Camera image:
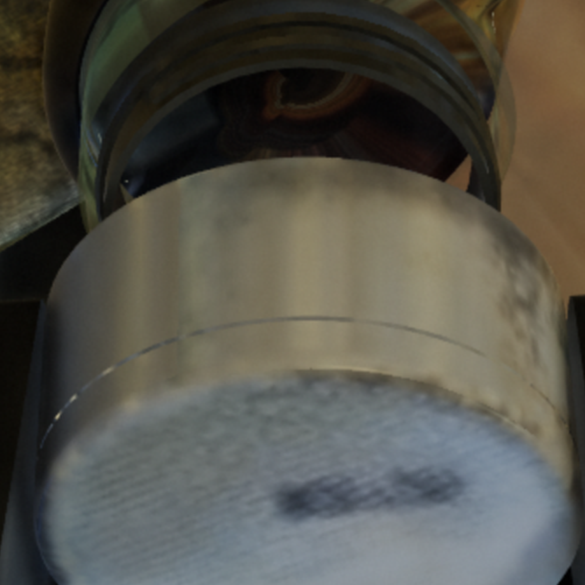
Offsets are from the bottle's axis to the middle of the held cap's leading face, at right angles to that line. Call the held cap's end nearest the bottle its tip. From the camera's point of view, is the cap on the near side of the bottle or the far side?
The far side.
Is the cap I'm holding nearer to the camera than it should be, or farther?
It's farther than it should be.
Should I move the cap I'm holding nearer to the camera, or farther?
I should move it nearer.
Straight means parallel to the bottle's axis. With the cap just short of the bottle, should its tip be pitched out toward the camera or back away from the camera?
Back away from the camera
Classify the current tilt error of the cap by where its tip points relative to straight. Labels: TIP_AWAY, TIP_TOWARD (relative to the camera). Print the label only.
TIP_TOWARD
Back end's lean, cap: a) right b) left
b
